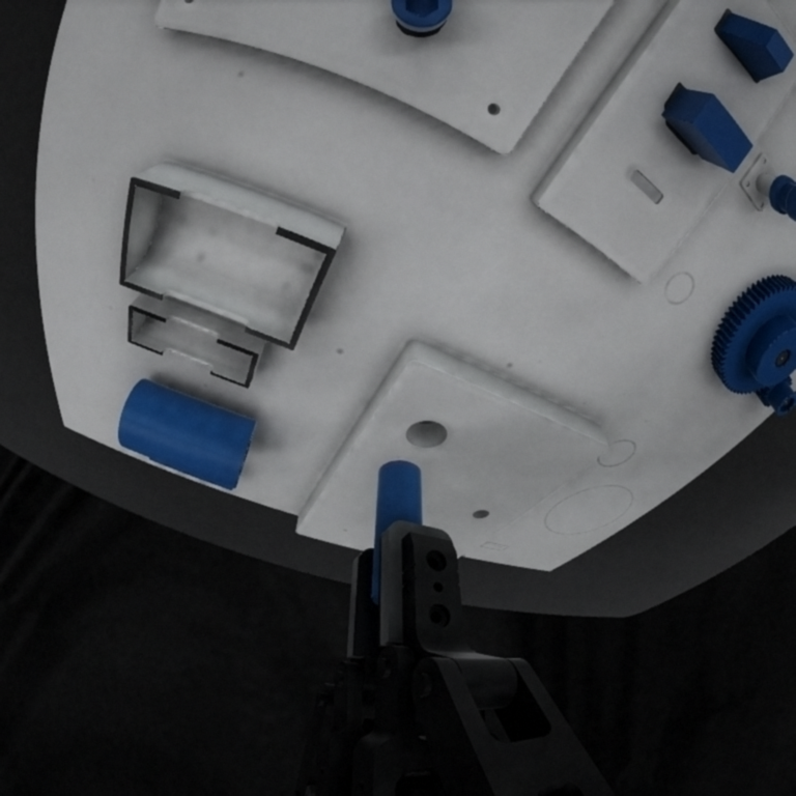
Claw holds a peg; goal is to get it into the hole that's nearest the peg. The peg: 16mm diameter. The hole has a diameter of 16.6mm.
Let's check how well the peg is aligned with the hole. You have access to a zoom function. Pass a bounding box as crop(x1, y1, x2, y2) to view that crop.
crop(290, 380, 470, 560)
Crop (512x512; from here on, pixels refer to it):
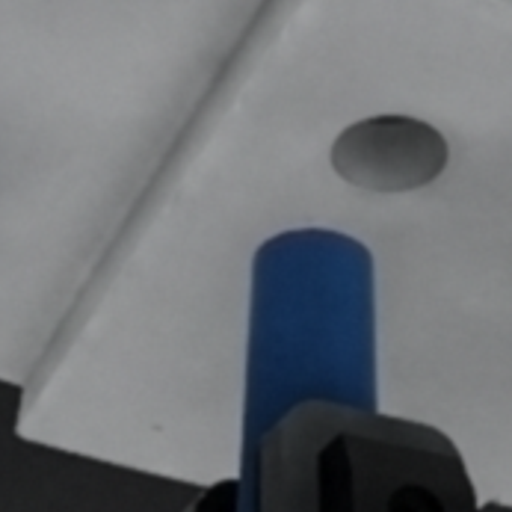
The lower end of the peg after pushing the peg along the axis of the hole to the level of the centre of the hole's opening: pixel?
(316, 144)
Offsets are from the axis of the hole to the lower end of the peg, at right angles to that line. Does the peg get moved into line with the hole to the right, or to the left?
right
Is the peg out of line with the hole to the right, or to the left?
left
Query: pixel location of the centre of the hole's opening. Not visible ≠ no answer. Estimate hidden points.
(389, 156)
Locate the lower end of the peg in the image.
(313, 263)
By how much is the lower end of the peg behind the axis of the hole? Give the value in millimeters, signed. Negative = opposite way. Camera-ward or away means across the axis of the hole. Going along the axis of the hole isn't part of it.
-2.6
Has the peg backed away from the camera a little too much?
No
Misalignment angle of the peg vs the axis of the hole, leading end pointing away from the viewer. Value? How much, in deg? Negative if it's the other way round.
0
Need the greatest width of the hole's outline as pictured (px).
117 px
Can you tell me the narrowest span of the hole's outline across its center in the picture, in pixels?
76 px
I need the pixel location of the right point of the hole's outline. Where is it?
(448, 155)
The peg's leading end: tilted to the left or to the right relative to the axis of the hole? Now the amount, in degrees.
Left, 1°
